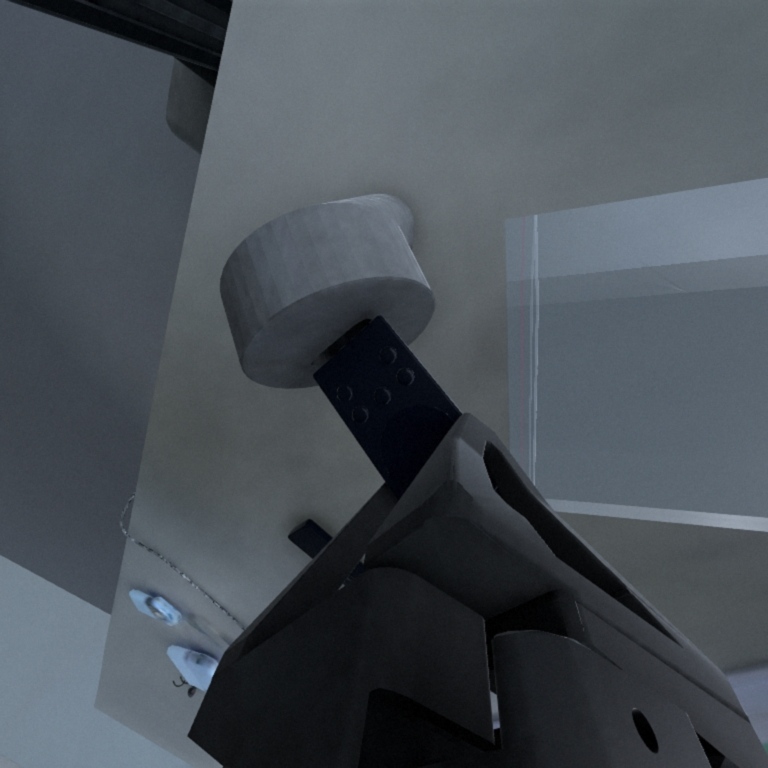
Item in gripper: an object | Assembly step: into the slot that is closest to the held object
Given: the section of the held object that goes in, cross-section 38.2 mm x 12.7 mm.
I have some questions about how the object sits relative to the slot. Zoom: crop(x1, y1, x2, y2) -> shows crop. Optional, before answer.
crop(210, 190, 530, 510)
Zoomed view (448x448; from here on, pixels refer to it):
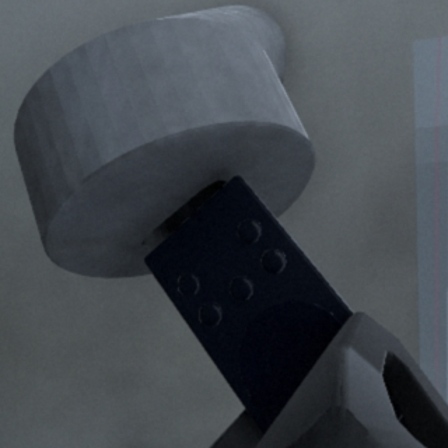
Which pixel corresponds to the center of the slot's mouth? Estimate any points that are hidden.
(188, 215)
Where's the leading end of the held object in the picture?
(194, 219)
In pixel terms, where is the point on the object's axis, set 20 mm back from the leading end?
(233, 270)
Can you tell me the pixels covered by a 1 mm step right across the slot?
3.0
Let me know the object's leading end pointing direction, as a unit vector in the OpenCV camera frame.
[-0.58, -0.76, 0.28]
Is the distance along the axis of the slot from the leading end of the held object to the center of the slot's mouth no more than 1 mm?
No
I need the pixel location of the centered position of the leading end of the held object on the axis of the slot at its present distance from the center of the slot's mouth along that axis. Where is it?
(196, 237)
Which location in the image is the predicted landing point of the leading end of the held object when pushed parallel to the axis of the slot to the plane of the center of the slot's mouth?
(184, 196)
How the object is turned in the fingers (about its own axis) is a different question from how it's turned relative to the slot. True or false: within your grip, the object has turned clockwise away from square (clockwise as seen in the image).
True
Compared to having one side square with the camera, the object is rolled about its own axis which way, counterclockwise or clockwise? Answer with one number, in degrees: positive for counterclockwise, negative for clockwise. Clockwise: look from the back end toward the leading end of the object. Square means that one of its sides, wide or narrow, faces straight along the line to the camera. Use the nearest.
12
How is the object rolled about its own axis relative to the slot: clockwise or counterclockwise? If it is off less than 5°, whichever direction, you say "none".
Clockwise
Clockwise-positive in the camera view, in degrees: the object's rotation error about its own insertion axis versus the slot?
19°
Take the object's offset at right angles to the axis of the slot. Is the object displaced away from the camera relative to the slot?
No
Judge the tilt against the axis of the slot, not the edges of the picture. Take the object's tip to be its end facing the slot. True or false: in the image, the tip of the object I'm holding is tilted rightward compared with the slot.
False
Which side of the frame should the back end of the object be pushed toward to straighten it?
Left
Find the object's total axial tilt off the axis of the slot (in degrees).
14°
